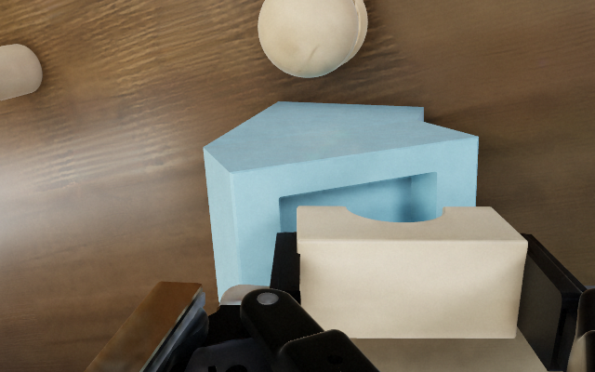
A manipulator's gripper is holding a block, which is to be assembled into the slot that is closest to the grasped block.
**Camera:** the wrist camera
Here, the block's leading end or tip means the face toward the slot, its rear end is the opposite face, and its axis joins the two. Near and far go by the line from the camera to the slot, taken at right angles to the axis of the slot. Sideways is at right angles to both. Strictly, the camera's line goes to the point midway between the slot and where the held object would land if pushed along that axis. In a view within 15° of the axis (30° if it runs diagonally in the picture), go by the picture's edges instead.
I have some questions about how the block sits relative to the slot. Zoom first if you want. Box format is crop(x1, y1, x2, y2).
crop(230, 42, 560, 372)
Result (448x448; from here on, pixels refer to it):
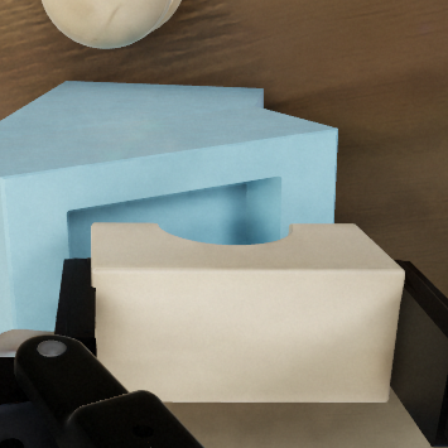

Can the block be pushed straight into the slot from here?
Not yet. Tilt the block's rear end 12.8° up in the image and 16.1° farther from the camera, pivoting on its leading end. Roll it 3.4° counterclockwise, as seen from its rear end. Move the block 1.3 mm up in the image and 0.7 mm farther from the camera. Then slide it straight in.

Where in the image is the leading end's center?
(220, 281)

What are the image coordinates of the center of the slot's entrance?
(180, 247)

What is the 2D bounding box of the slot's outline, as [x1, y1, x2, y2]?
[66, 175, 281, 322]

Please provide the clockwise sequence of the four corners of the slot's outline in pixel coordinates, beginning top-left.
(66, 210), (281, 175), (279, 278), (73, 322)

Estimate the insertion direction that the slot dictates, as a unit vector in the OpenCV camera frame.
[-0.35, -0.25, 0.90]

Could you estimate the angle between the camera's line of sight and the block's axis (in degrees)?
24.7

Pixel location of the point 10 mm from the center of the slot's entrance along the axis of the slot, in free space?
(198, 259)

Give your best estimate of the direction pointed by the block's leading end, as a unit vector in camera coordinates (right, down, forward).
[0.00, -0.28, 0.96]

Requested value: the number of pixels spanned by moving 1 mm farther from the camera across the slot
3.2

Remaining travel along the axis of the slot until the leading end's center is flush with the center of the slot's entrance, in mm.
23.1 mm

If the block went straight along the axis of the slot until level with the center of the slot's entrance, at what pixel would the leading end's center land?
(175, 249)

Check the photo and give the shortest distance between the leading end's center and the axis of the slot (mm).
1.5
